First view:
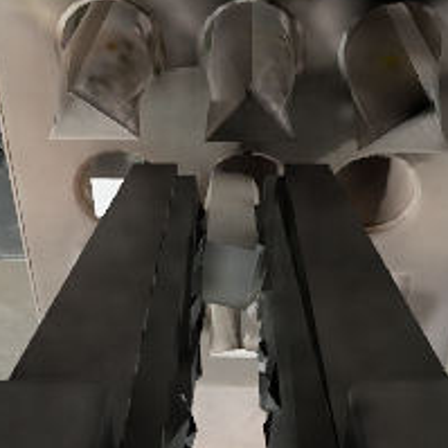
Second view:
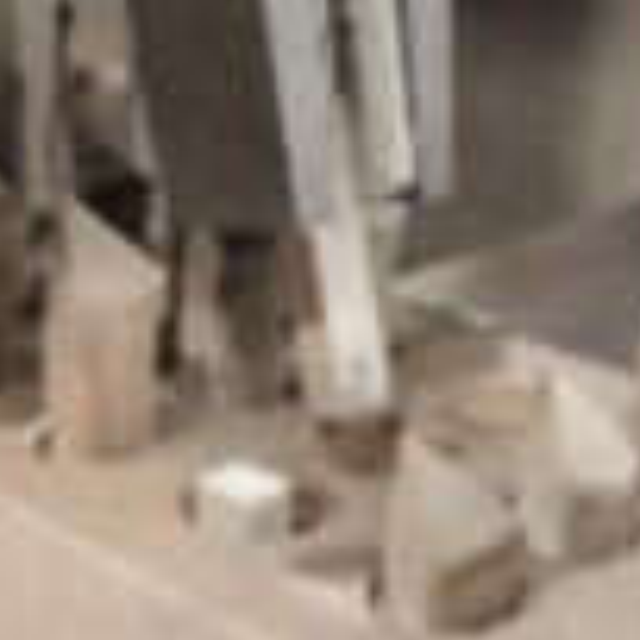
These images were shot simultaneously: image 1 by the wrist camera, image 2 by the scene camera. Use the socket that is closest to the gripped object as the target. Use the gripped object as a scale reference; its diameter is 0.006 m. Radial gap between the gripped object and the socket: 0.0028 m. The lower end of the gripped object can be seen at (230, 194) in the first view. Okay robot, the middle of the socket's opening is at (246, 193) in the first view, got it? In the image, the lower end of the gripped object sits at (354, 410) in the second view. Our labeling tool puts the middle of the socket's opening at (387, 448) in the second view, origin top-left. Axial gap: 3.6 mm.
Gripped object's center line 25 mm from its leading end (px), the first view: (230, 270)
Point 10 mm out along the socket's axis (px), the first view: (246, 239)
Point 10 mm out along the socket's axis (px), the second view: (392, 343)
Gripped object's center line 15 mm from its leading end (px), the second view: (324, 241)
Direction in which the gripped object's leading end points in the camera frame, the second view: [0.18, 0.94, 0.28]
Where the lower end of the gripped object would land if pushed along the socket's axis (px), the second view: (353, 447)
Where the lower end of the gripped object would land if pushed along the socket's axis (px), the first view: (231, 179)
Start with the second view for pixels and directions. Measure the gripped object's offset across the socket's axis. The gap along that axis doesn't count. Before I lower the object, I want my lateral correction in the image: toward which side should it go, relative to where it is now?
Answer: The right.
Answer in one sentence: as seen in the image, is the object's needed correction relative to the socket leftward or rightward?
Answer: Its needed correction is rightward.
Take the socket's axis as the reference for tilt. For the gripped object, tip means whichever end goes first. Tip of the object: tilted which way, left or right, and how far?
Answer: 12° to the right
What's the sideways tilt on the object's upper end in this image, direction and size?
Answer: Left, 12°
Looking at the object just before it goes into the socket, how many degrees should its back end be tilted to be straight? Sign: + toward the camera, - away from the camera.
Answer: +12°
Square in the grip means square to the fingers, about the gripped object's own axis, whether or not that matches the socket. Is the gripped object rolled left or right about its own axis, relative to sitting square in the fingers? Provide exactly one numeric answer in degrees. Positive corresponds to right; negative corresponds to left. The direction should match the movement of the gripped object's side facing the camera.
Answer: -13
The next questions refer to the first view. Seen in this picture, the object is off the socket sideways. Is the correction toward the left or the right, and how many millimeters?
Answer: Toward the right, 2.1 mm
